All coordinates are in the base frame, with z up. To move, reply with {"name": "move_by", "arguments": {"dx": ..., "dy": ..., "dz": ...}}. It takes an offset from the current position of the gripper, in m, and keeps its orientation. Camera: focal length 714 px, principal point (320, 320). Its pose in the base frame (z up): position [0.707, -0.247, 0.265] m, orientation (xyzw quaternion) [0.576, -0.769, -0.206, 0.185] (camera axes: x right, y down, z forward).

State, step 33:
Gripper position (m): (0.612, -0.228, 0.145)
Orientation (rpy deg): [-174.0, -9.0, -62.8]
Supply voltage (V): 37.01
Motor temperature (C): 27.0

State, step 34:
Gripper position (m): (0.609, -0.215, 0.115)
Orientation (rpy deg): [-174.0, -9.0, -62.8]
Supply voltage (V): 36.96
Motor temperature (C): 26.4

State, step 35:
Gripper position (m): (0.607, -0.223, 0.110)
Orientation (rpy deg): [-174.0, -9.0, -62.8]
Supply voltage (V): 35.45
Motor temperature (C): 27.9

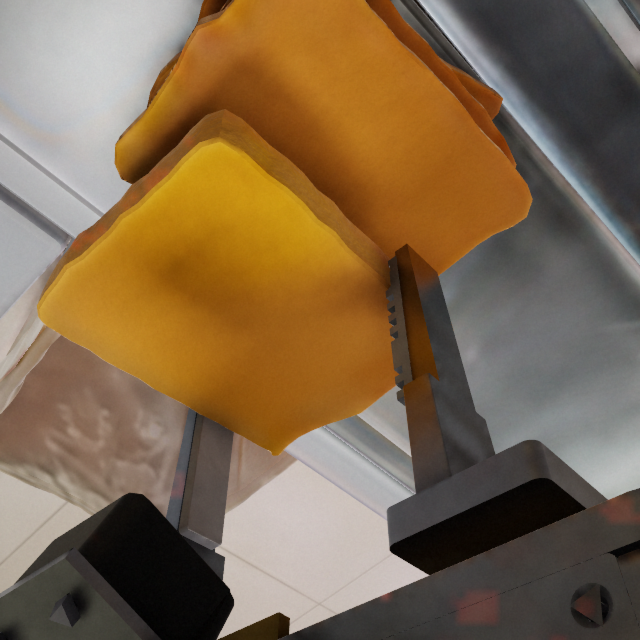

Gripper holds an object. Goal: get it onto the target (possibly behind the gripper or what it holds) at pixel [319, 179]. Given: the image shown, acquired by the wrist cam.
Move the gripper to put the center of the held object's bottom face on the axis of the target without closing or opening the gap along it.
{"name": "move_by", "arguments": {"dx": 0.019, "dy": -0.023, "dz": 0.000}}
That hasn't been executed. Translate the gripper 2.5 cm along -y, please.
{"name": "move_by", "arguments": {"dx": 0.000, "dy": -0.025, "dz": 0.000}}
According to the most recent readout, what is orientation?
[-174.0, -9.0, -62.8]
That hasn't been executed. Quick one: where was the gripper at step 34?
(0.609, -0.215, 0.115)
